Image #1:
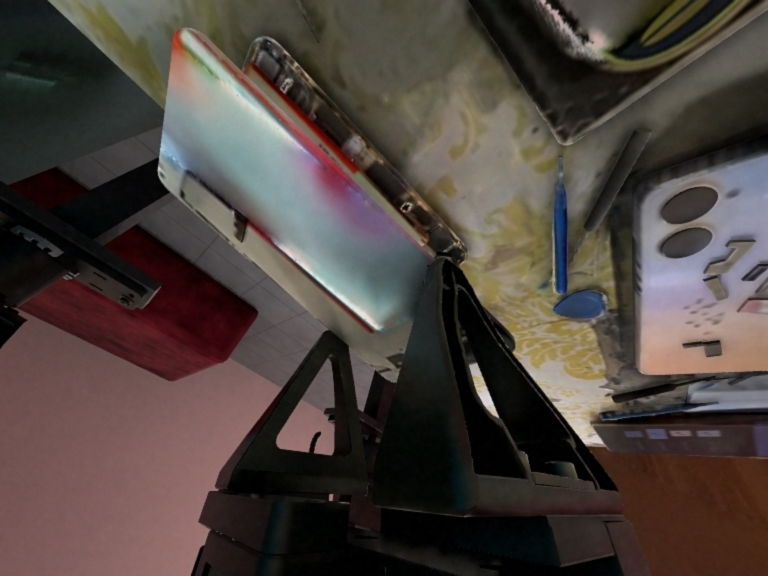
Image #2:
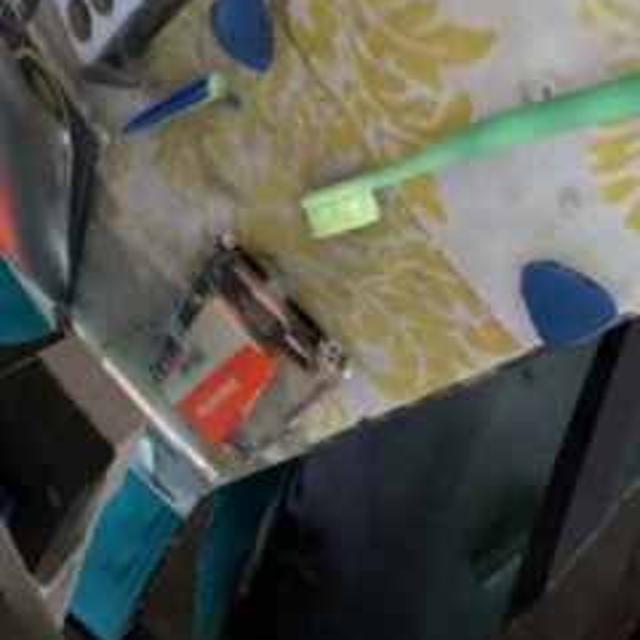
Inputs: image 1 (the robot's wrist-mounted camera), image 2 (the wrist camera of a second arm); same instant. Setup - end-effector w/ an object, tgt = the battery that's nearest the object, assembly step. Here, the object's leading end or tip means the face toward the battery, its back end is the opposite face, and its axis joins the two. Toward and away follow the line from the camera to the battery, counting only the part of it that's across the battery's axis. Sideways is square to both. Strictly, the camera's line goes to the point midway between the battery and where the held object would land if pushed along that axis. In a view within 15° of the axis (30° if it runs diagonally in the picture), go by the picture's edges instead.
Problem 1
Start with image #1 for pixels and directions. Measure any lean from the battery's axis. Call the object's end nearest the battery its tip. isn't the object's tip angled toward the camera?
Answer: no
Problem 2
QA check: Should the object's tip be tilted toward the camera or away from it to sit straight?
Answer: The tip should be tilted 3° toward the camera.
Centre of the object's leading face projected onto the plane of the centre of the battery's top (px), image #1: (366, 198)
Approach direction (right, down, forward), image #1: [0.23, -0.71, 0.67]
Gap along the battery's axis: 52.9 mm
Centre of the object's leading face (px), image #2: (132, 431)
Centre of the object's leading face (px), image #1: (333, 256)
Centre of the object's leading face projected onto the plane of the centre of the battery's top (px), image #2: (198, 348)
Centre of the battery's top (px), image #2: (213, 385)
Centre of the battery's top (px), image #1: (326, 192)
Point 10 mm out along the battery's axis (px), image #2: (202, 400)
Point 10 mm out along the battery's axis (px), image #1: (320, 200)
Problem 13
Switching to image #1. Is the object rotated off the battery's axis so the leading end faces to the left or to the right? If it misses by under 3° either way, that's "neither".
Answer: Right
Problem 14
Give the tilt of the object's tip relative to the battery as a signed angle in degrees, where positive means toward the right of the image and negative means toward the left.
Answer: +9°
